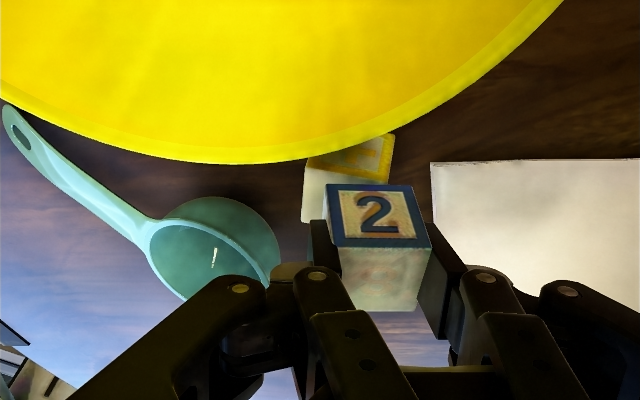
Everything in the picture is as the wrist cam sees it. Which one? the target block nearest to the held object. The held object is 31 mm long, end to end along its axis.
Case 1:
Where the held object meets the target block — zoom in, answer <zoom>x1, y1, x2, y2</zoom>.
<zoom>220, 130, 470, 380</zoom>
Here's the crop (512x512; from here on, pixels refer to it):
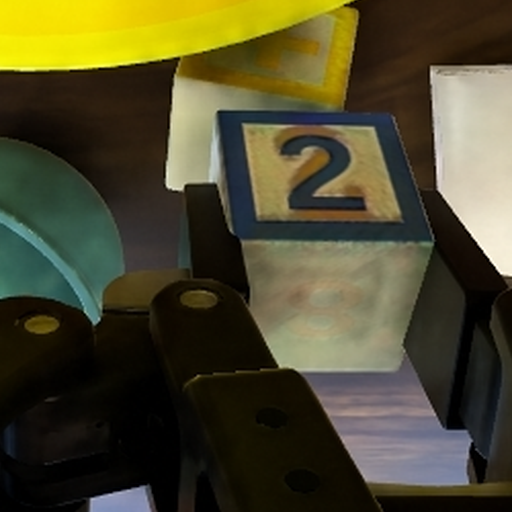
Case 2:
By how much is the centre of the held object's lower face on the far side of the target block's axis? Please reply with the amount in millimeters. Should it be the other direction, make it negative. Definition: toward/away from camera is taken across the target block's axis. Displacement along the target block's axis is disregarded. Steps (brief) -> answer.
Leading end at [294, 176], target block at [248, 151]
Gap along the axis ≈ 6.0 mm
Pushed straight on, it lands at [298, 152]
Its miss has a component of 9.3 px nearer to the camera
Scale that way ≈ 3.95 px/mm
Offset = 9.3 / 3.95 = 2.4 mm
So: -2.4
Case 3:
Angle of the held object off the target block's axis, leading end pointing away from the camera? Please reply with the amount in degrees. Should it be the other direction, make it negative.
6
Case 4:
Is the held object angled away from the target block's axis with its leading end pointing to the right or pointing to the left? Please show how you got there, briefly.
Leading end at [294, 176]
30 mm back along its center line: [318, 309]
If it were straight, that would be at [268, 316]
The difference has a component of 47.4 px to the right
At about 6.63 px/mm, that's 47.4 / 6.63 = 7.1 mm
Its rear end leans asin(7.1 / 30) = 14° that way, so its leading end points to the left
So: left
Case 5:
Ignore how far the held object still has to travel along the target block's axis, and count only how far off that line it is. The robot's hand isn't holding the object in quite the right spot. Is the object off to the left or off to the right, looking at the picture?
It's off to the right.
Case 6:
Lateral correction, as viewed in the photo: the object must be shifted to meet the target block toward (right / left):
Left
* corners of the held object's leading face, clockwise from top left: [214, 106], [394, 108], [365, 238], [203, 238]
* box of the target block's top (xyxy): [163, 74, 344, 221]
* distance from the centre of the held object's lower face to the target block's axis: 9.1 mm
